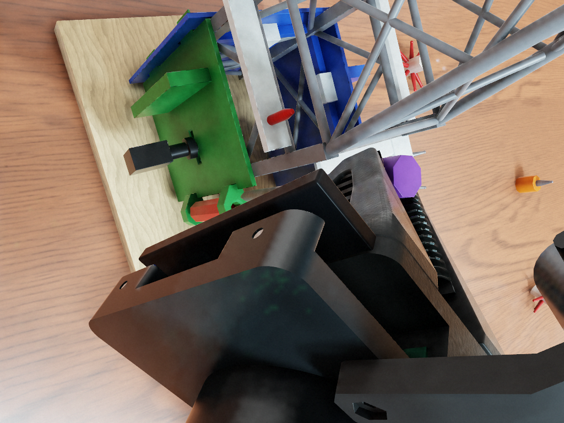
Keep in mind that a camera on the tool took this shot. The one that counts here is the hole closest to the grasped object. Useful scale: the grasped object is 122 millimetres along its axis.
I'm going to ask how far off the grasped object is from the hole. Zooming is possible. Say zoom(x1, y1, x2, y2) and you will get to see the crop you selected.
zoom(210, 150, 310, 250)
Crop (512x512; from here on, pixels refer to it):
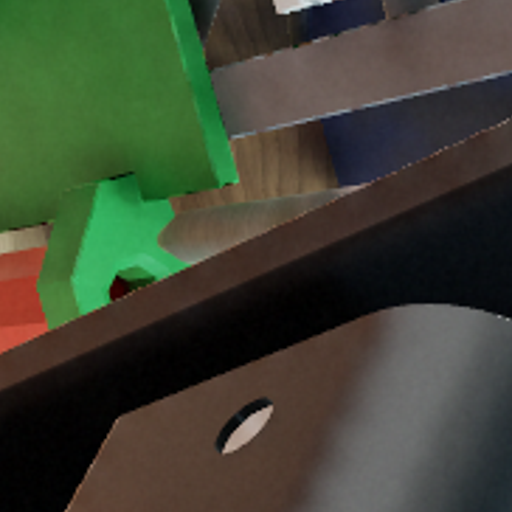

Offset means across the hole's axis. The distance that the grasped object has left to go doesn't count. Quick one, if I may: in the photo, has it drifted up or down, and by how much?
Up, 5.8 mm

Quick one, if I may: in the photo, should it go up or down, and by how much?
Down, 5.8 mm

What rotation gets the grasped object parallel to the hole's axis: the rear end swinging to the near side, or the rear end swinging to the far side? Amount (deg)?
Near side, 1°

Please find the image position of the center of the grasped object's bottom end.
[164, 240]

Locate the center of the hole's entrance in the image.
[140, 294]

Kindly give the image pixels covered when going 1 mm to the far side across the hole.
7.6

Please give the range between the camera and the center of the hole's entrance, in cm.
26.8 cm

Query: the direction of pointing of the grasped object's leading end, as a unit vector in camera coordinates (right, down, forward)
[-0.56, 0.03, 0.83]

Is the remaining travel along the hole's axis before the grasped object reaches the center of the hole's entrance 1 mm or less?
No

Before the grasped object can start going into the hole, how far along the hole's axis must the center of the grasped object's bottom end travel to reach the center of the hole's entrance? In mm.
7.8 mm

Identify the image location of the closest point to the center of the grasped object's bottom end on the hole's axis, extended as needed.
[171, 289]

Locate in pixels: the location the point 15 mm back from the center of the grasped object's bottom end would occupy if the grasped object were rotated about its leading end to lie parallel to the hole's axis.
[229, 228]

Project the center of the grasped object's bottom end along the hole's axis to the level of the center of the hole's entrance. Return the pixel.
[133, 245]

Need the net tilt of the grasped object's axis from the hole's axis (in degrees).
1°
